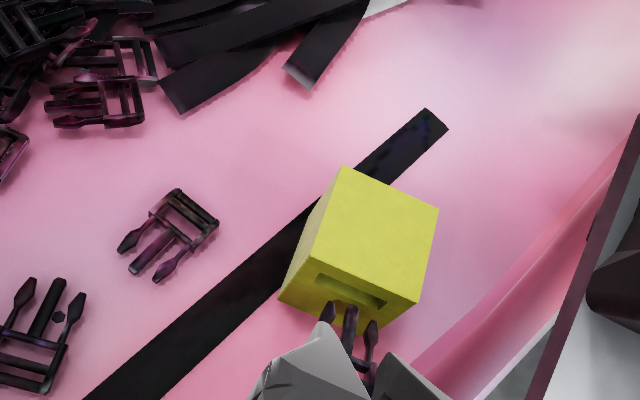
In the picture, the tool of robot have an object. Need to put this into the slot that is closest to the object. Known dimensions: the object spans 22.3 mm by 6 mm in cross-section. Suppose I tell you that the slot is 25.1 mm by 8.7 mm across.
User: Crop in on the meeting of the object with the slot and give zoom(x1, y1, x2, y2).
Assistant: zoom(270, 240, 400, 370)
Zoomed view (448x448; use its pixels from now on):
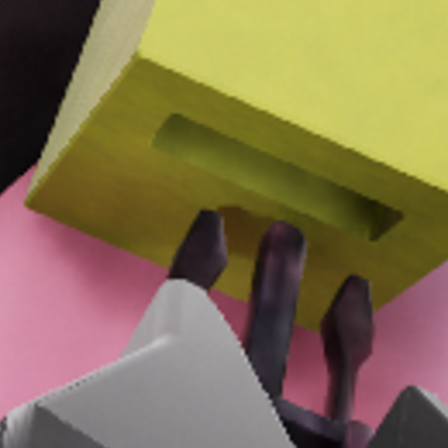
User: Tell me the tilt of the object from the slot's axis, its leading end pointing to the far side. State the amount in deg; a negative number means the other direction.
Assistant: 16
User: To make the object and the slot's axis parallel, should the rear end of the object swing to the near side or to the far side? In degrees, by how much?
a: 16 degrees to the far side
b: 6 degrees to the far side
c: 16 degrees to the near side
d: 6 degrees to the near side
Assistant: a
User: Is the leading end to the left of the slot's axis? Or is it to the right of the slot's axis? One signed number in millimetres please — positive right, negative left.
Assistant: 2.4
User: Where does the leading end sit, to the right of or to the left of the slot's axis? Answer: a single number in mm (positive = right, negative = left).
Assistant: 2.4
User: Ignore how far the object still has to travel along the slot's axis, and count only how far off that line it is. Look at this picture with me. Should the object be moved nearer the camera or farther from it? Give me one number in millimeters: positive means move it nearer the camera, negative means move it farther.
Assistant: +8.5 mm
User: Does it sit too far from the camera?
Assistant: Yes.
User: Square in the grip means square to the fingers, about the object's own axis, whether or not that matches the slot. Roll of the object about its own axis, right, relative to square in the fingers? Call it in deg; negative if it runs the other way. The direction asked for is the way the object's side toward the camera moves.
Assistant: 0
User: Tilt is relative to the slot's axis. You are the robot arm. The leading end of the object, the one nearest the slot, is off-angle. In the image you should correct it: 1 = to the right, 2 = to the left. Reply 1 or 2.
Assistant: 1
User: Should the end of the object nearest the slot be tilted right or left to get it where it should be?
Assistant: right
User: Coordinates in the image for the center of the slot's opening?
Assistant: (275, 179)
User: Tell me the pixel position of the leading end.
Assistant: (285, 232)
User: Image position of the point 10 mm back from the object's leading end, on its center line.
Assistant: (271, 310)
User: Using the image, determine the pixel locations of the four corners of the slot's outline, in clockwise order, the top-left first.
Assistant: (173, 111), (408, 214), (372, 243), (145, 144)
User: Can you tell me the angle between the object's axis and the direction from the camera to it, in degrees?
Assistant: 49
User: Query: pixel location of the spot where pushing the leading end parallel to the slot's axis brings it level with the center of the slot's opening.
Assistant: (288, 222)
